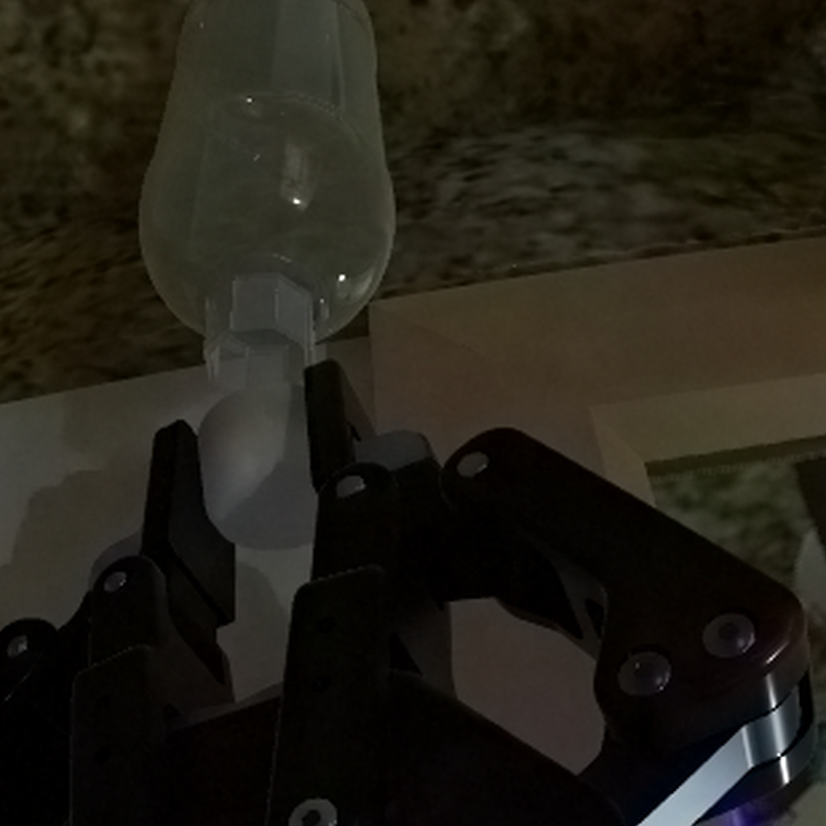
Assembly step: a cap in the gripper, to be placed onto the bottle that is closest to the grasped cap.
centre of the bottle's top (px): [259, 364]
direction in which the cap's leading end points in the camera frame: [-0.15, -0.77, 0.61]
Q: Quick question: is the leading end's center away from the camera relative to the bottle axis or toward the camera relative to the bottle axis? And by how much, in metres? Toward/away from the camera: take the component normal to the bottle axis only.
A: away, 0.0052 m
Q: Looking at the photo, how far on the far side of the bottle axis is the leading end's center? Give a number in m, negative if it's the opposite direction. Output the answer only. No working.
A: +0.0052
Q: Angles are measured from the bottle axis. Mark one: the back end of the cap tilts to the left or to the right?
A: right
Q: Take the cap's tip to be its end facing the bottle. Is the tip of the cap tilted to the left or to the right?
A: The tip is tilted to the left.
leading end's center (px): [269, 433]
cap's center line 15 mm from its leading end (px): [279, 494]
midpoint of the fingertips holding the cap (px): [265, 428]
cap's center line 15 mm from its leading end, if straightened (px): [267, 494]
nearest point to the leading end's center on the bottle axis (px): [257, 414]
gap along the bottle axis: 0.0137 m
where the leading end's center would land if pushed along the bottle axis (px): [271, 383]
